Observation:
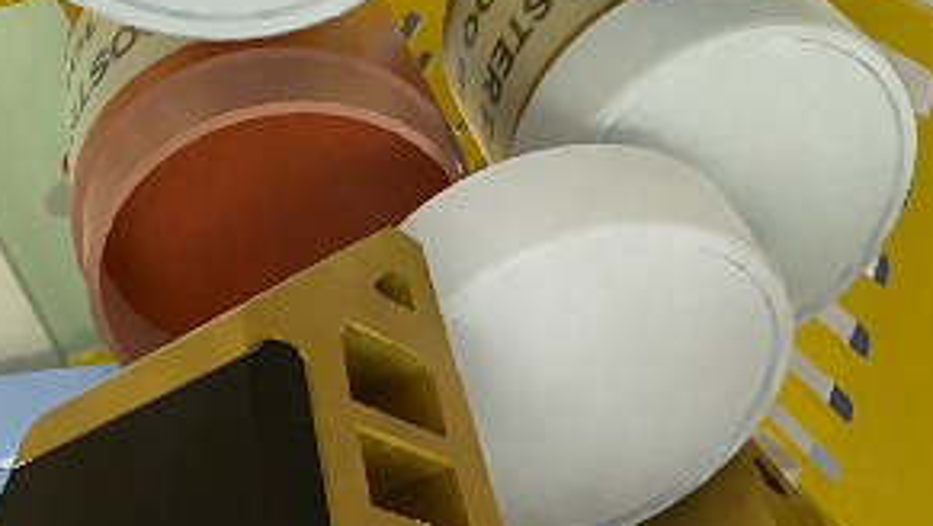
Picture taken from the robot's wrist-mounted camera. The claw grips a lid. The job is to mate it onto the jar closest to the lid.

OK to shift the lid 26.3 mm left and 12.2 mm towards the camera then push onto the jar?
Not yet. Swing the lid's tail end 3° towards the camera, pivoting on its leading end. Then make that move, and push it straight on.
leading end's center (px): (544, 328)
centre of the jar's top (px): (296, 279)
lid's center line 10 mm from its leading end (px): (572, 382)
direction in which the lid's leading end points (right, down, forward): [-0.33, -0.67, 0.66]
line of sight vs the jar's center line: 37°
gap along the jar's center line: 11.5 mm
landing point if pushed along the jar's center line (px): (517, 274)
